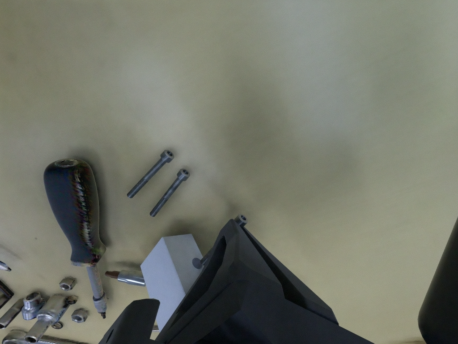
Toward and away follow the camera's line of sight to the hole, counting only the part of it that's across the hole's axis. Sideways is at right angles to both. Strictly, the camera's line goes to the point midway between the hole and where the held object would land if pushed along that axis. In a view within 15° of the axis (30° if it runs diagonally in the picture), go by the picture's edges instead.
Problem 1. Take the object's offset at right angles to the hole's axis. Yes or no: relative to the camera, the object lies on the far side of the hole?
Yes

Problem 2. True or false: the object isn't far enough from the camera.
False

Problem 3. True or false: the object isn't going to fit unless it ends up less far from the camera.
True

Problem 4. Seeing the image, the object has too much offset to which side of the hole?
The right

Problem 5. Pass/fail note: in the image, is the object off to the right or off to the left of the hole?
Off to the right

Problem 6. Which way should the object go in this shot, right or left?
It should go left.
